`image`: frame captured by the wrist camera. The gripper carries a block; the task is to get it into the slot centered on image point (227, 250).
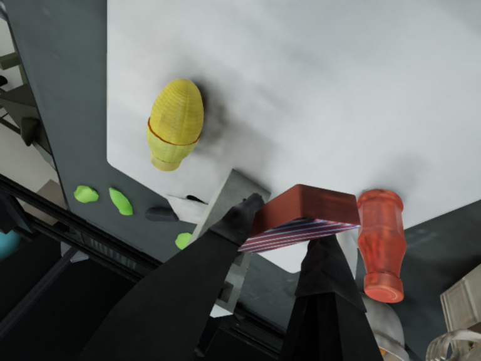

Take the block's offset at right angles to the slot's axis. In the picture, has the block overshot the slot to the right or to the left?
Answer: It has overshot to the left.
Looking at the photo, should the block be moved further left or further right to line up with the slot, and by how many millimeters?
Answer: Further right, 7 mm
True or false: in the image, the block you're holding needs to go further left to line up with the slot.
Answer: False
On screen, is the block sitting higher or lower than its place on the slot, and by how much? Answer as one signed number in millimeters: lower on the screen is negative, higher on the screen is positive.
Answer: -6 mm
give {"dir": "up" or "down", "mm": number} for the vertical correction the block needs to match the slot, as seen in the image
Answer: {"dir": "up", "mm": 6}
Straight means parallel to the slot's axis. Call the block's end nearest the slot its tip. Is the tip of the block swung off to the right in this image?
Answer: Yes.
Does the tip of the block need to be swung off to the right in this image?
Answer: No.
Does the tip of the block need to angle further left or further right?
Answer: Further left
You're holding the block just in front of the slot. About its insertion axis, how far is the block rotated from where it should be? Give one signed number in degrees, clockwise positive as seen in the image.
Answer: -23.5°
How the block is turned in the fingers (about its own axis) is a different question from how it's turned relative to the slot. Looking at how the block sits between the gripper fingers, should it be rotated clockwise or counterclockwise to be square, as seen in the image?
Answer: Clockwise
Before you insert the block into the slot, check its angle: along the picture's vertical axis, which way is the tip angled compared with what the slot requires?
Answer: Up
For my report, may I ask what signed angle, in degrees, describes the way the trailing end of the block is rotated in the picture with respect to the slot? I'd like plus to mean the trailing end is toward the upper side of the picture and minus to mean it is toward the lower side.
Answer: -9.1°
